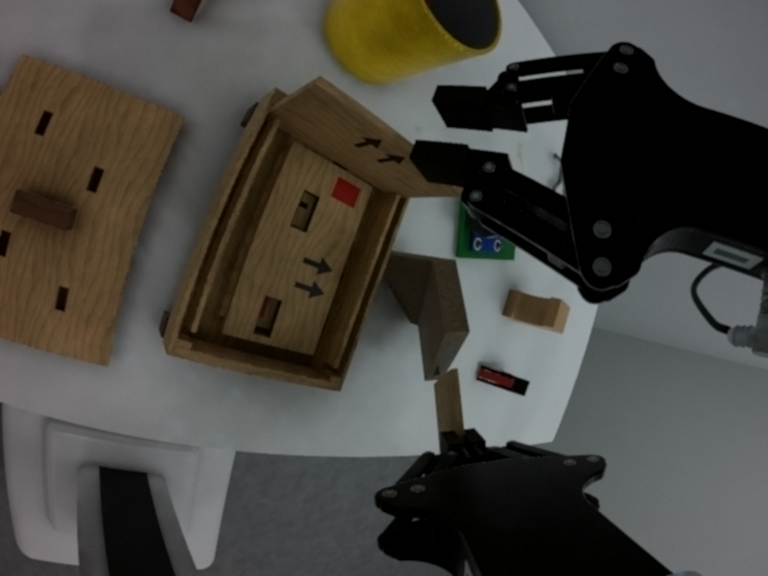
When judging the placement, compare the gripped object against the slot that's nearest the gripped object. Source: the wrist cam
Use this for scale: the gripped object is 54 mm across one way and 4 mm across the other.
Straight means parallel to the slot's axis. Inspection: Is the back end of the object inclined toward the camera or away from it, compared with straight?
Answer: The back end is inclined 7° away from the camera.
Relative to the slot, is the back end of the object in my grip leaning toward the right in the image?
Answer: No
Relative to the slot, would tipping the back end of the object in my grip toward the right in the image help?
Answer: Yes
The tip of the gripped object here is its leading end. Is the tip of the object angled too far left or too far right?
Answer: Too far right
